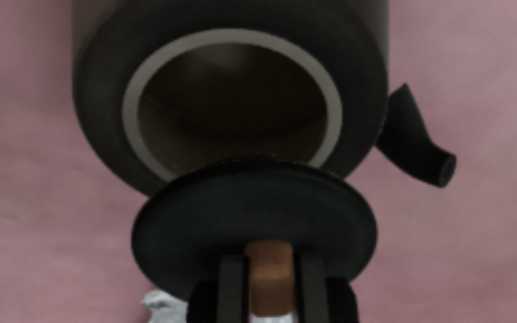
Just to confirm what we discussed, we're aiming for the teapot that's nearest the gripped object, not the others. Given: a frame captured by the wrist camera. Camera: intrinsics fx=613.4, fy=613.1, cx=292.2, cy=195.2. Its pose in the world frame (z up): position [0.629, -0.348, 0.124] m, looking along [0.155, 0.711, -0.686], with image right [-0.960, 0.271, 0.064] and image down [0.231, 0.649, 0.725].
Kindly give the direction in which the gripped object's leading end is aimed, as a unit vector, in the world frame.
[-0.01, -0.05, -1.00]
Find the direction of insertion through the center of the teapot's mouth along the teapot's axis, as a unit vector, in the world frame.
[0.00, 0.00, -1.00]
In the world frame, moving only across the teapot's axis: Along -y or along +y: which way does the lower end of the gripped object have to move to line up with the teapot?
-y
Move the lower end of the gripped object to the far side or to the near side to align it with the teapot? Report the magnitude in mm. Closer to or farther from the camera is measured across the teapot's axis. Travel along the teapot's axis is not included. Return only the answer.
11.8 mm to the near side
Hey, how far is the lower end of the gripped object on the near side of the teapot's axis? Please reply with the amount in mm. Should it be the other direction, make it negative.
-11.8
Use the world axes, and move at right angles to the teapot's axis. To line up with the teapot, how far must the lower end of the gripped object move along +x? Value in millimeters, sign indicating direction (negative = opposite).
+1.2
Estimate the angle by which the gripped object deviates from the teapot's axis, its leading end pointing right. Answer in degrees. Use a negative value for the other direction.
0
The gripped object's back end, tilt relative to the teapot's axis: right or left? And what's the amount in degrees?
0°
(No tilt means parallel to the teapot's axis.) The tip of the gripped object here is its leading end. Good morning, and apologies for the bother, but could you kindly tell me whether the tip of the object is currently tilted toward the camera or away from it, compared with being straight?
Toward
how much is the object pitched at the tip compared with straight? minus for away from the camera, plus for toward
+3°
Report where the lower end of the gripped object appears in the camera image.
(254, 210)
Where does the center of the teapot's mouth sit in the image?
(233, 125)
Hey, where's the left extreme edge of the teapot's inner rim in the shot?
(136, 125)
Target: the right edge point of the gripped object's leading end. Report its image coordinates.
(335, 208)
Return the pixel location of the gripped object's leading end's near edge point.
(255, 152)
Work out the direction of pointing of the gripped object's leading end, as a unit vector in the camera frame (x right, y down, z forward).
[-0.07, -0.76, 0.65]
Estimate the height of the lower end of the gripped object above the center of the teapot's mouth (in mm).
20.0
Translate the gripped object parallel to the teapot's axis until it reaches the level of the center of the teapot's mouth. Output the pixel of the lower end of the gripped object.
(253, 157)
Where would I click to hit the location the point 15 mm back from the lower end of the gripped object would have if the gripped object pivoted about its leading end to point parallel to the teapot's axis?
(256, 255)
